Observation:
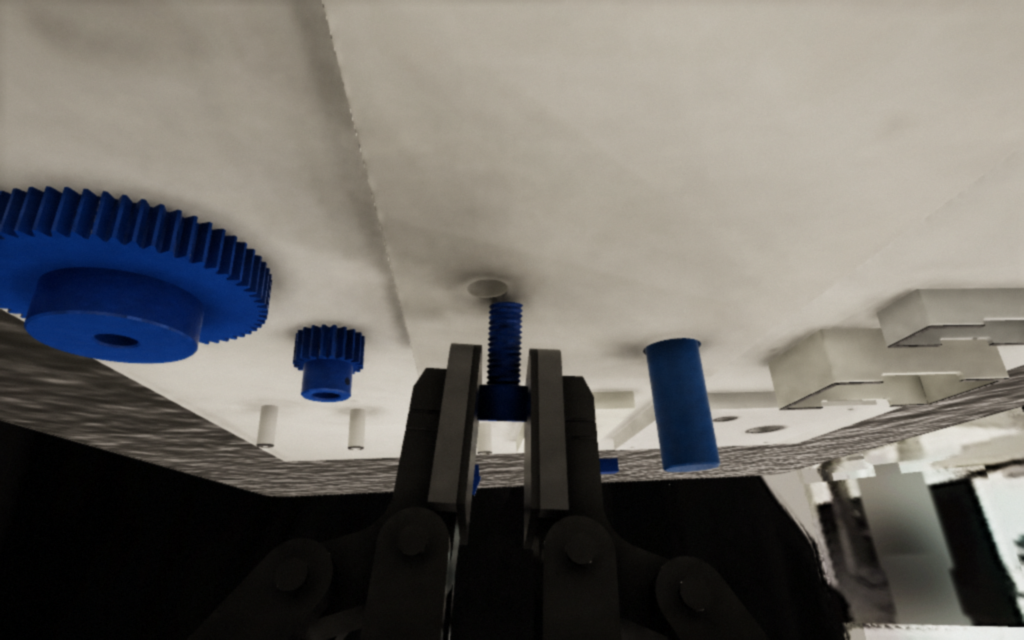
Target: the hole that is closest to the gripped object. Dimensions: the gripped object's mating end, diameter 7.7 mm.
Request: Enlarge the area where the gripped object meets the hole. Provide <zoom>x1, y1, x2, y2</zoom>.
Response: <zoom>380, 240, 600, 460</zoom>
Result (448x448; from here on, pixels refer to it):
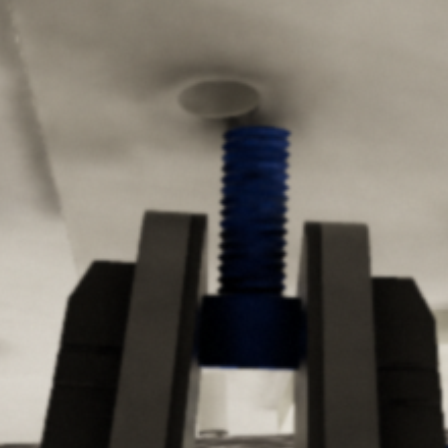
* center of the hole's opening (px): (218, 101)
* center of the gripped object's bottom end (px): (256, 132)
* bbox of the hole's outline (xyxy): [178, 82, 259, 118]
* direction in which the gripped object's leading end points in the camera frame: [0.03, -0.98, 0.17]
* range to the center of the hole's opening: 12.8 cm
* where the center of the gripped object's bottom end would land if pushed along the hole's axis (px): (255, 115)
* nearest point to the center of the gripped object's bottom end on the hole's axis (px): (219, 118)
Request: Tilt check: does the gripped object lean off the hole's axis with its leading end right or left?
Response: right
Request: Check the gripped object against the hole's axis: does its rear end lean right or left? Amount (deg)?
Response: 4.3 deg left
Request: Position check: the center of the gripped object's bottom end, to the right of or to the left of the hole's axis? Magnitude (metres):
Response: 0.0041 m right
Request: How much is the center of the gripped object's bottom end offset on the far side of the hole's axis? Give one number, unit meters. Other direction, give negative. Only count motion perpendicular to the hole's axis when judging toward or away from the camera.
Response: 0.0041
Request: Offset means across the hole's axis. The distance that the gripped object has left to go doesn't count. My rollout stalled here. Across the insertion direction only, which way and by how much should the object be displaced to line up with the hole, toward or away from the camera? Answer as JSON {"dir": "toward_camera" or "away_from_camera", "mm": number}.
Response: {"dir": "toward_camera", "mm": 4.1}
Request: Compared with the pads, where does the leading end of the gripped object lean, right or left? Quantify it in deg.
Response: 1.2 deg left
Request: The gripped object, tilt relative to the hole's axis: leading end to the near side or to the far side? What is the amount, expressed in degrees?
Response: 12.9 deg to the near side
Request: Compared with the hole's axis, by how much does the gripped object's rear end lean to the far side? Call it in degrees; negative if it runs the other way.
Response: 12.9
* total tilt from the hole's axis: 13.6 deg
